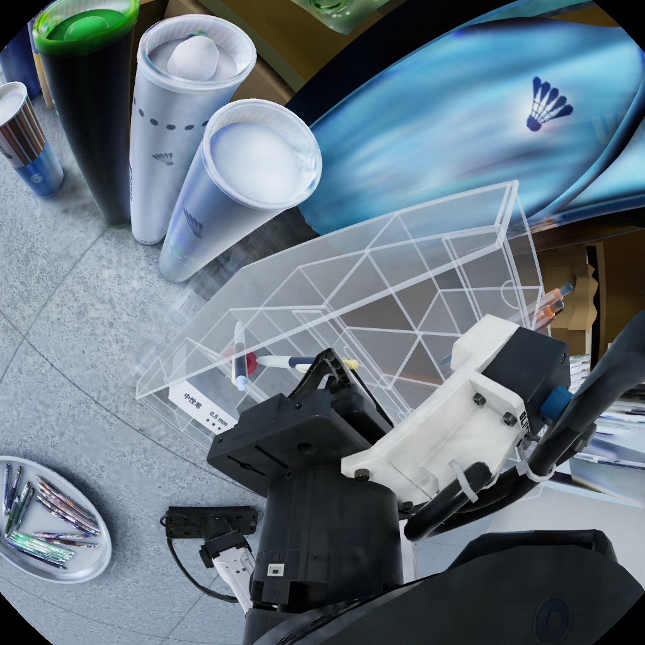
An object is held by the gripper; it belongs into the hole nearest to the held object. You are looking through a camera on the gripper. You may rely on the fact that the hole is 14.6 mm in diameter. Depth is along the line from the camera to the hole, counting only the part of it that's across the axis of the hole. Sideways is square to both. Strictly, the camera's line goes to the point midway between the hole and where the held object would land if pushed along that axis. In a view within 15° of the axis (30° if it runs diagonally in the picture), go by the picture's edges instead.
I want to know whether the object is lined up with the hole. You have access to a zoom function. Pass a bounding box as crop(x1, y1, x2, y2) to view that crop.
crop(210, 310, 310, 410)
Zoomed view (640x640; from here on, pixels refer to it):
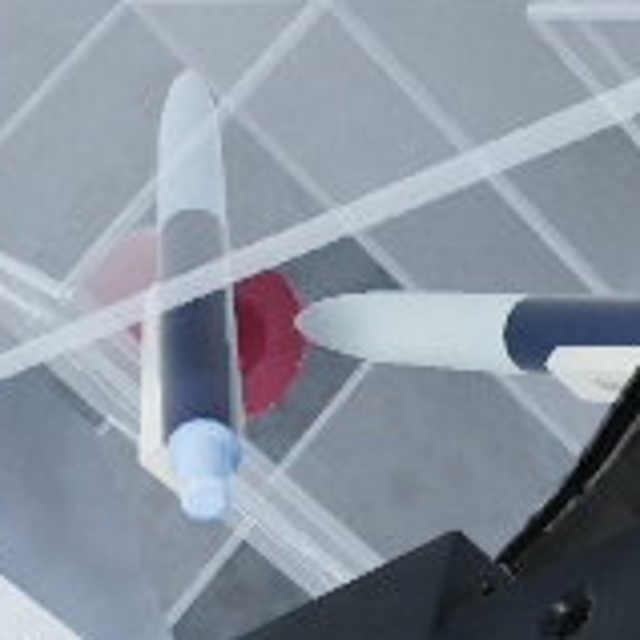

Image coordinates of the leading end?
(301, 321)

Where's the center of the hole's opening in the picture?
(226, 338)

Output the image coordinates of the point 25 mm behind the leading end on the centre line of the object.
(370, 325)

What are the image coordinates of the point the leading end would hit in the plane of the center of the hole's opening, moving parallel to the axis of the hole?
(277, 312)

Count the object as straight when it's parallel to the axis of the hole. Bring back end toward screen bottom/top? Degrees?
Toward screen bottom, 8°

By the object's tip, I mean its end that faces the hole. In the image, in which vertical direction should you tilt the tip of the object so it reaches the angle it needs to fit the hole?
Up

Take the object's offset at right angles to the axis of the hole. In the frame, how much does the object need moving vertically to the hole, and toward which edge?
7.5 mm, toward the bottom edge

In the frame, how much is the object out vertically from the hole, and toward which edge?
7.5 mm, toward the top edge

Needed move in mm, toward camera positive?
6.7 mm
